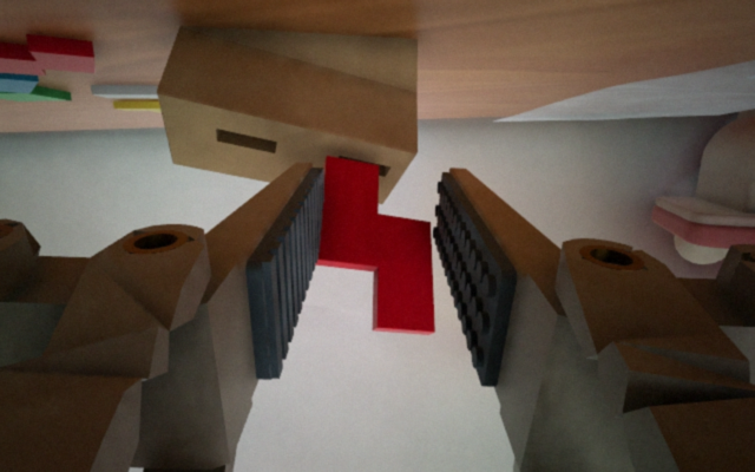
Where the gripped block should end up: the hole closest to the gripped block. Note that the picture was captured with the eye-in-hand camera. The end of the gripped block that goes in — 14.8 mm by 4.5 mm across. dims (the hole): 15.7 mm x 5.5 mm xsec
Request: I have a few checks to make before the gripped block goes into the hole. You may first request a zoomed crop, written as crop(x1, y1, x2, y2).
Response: crop(190, 70, 510, 390)
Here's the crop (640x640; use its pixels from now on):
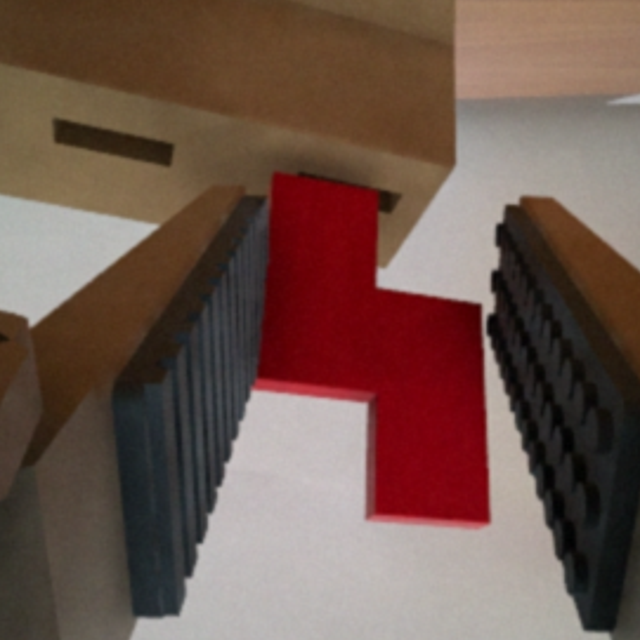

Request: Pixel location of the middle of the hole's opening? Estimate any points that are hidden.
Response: (346,193)

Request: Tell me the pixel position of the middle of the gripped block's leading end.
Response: (323,189)

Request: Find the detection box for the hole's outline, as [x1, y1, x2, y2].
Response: [290, 171, 403, 213]

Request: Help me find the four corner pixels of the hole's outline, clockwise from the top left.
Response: (298,171), (403,194), (391,213), (290,192)

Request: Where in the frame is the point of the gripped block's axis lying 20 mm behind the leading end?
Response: (316,320)

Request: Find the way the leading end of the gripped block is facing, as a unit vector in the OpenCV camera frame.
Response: [0.02, -0.91, 0.41]

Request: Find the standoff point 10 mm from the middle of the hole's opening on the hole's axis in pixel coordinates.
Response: (343,251)

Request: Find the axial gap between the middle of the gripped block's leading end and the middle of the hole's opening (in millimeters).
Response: 4

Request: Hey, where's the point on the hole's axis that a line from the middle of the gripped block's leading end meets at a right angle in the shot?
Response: (345,214)

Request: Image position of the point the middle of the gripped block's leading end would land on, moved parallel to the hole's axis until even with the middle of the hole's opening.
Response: (324,167)

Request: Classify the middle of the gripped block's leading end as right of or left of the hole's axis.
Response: Left

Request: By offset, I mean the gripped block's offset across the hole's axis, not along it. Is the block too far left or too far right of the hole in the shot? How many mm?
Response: Left, 3 mm

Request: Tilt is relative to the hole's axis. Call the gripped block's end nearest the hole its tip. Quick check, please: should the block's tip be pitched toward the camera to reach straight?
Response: No

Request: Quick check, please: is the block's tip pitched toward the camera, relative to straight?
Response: Yes

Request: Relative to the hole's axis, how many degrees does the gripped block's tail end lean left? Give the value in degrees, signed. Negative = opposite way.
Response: -1

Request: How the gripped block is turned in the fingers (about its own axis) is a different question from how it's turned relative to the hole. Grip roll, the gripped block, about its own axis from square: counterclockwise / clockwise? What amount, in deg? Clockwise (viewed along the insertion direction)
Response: 16° clockwise

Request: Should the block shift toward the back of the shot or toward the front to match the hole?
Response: Toward the back
